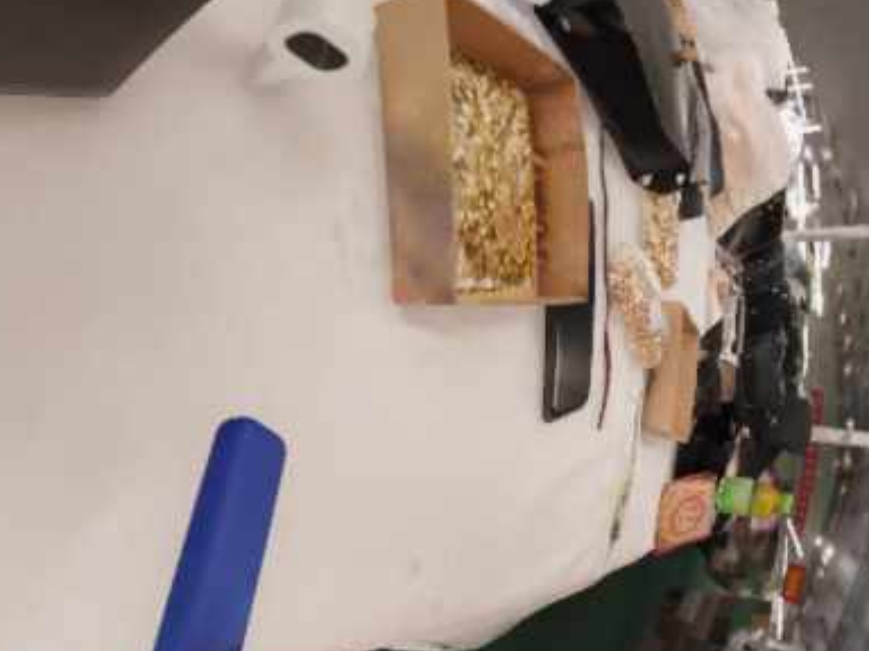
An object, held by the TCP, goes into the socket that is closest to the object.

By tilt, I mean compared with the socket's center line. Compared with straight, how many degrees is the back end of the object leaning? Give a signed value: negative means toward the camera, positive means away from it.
-29°
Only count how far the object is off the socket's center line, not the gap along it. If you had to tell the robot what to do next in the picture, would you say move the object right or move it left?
I'd say move it left.
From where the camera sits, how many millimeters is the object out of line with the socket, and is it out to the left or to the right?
11.9 mm, to the right
